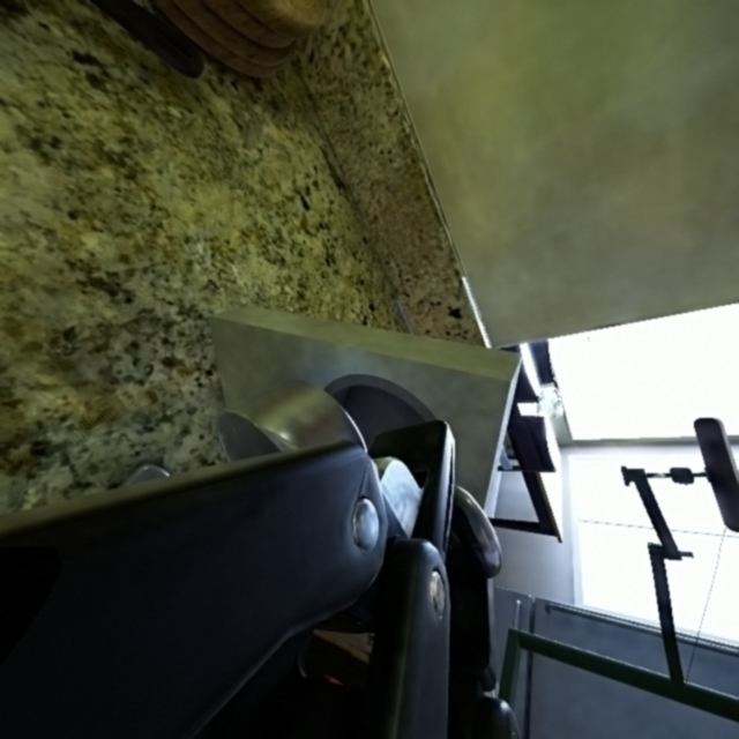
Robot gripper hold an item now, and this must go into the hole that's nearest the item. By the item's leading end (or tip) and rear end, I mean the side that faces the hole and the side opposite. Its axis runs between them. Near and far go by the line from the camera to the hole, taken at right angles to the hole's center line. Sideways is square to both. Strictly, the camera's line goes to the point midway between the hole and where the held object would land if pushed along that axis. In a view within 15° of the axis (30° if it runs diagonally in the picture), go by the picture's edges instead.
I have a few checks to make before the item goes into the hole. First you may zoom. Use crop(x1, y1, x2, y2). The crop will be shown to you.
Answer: crop(190, 290, 480, 580)
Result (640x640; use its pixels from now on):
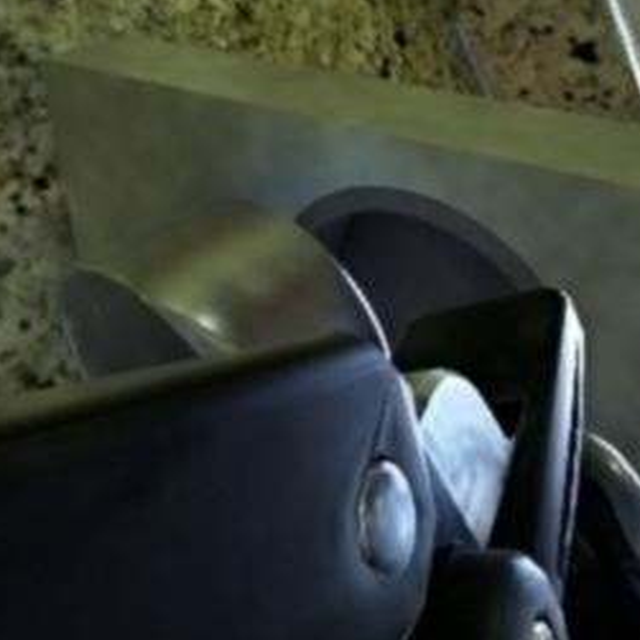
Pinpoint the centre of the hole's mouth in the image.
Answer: [408, 352]
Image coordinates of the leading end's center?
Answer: [286, 316]
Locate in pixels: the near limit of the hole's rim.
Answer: [506, 275]
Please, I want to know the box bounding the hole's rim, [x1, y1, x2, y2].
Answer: [287, 209, 557, 483]
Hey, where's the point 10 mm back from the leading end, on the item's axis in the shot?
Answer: [255, 342]
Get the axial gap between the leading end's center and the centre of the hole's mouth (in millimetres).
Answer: 9.4
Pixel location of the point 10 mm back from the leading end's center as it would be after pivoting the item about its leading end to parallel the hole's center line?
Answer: [257, 338]
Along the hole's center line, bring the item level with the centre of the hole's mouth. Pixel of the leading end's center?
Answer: [311, 296]
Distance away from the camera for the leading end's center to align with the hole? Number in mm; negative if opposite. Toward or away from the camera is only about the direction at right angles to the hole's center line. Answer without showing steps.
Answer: -12.9
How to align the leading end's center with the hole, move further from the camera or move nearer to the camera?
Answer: nearer
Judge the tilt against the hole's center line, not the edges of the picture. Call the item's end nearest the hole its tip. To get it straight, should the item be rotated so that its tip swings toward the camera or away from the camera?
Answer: Away from the camera
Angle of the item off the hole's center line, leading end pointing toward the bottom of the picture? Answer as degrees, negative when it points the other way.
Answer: -0.9
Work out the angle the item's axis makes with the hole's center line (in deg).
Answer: 10.1
